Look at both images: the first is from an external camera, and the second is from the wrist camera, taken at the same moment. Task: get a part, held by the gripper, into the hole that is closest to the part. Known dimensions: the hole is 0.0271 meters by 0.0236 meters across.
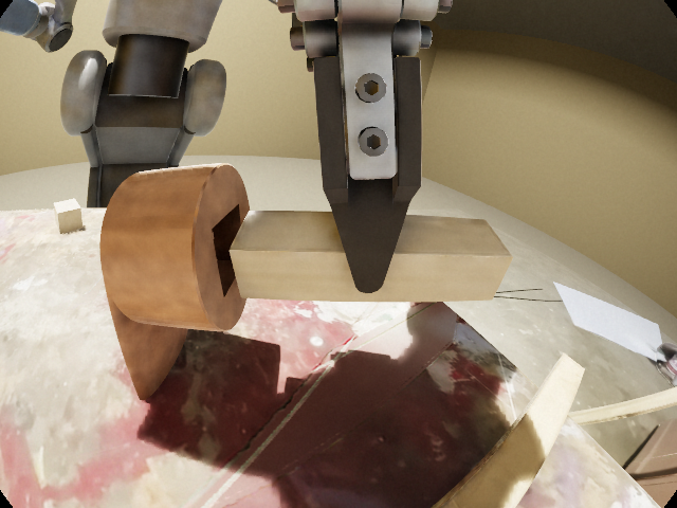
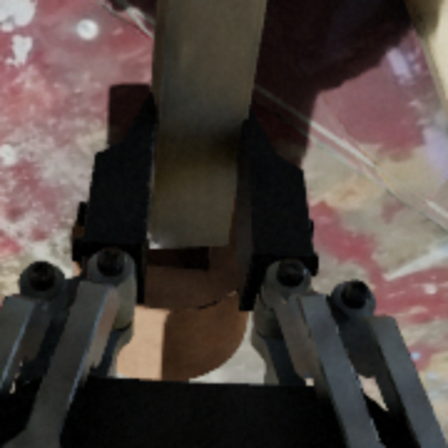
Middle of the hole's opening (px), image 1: (231, 247)
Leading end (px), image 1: (244, 252)
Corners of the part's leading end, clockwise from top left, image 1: (248, 210), (255, 254), (240, 298), (228, 249)
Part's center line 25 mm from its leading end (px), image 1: (321, 254)
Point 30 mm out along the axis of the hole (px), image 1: (317, 247)
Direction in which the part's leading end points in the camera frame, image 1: [-1.00, -0.02, -0.03]
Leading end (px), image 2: (184, 225)
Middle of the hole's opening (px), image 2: (165, 238)
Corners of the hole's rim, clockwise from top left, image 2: (126, 207), (212, 216), (209, 270), (115, 261)
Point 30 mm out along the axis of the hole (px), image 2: (170, 159)
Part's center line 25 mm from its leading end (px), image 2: (191, 157)
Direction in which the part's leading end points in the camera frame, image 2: [-0.13, 0.76, 0.64]
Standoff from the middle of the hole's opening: 6.4 mm
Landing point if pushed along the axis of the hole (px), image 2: (183, 240)
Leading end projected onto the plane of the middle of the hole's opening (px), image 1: (226, 252)

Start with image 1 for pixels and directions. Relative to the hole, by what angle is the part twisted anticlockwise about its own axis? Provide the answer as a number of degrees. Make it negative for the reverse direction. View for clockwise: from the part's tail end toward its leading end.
12

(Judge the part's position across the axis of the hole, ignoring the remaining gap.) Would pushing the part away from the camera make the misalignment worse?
No

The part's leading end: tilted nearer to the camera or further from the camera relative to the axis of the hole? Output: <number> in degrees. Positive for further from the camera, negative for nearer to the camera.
0

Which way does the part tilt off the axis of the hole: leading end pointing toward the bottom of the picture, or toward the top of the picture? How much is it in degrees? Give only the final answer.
1° up

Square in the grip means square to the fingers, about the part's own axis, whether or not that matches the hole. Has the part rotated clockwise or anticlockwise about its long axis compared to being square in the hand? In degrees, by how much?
9° anticlockwise

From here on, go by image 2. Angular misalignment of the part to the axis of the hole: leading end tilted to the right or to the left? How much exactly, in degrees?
1° left
